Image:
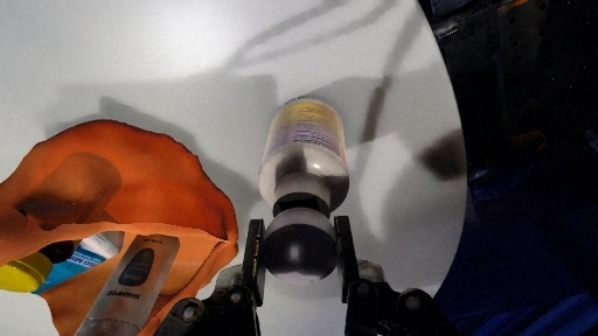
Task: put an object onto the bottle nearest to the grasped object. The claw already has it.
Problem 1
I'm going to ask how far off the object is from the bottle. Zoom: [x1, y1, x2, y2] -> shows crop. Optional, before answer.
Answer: [220, 160, 340, 280]
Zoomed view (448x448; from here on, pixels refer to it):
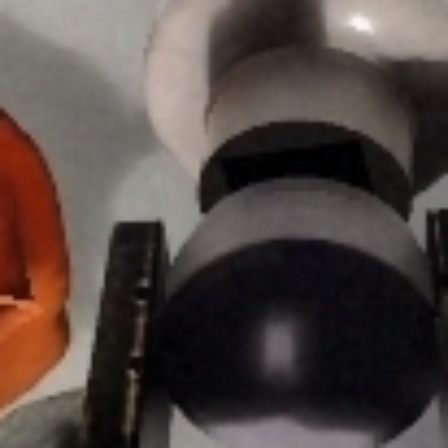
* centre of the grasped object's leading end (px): (303, 280)
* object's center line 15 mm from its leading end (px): (300, 351)
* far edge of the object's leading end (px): (297, 374)
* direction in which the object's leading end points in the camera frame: [0.03, -0.43, 0.90]
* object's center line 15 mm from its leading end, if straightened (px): (297, 366)
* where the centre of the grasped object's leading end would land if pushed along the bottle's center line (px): (305, 240)
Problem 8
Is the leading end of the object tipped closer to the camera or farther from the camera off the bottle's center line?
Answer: farther
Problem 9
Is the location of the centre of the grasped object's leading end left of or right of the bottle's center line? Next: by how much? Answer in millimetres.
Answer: right, 0.6 mm
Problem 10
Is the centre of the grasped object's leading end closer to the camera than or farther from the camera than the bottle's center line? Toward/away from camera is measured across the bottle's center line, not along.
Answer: farther
